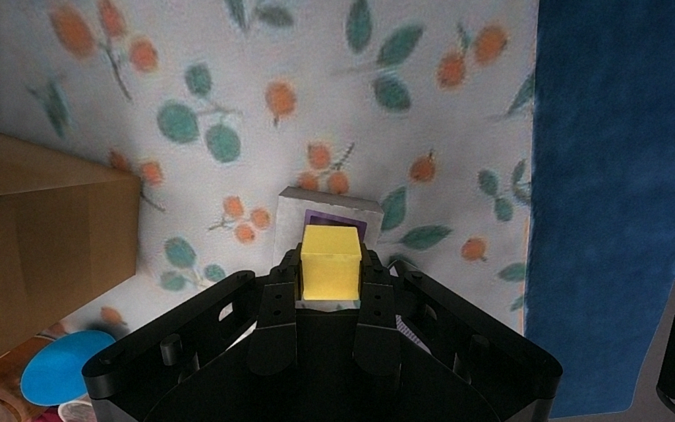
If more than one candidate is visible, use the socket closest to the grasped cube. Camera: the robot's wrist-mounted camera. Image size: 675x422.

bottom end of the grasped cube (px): (331, 246)
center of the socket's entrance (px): (332, 243)
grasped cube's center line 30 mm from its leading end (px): (331, 274)
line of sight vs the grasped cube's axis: 34°
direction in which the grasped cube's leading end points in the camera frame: [-0.01, -0.42, 0.91]
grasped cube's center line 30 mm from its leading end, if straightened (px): (330, 270)
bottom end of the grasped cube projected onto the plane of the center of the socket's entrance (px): (332, 239)
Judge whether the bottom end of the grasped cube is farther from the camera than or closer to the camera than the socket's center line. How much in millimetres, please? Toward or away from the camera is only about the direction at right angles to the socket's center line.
closer, 3.8 mm
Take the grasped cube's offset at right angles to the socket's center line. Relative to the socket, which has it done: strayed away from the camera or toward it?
toward
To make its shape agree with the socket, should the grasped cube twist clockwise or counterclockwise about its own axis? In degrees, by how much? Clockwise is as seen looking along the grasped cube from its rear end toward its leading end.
clockwise, 10°
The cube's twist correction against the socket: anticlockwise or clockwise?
The twist correction is clockwise.
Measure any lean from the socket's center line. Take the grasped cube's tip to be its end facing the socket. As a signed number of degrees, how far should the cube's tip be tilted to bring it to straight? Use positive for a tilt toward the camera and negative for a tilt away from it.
-6°
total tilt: 6°
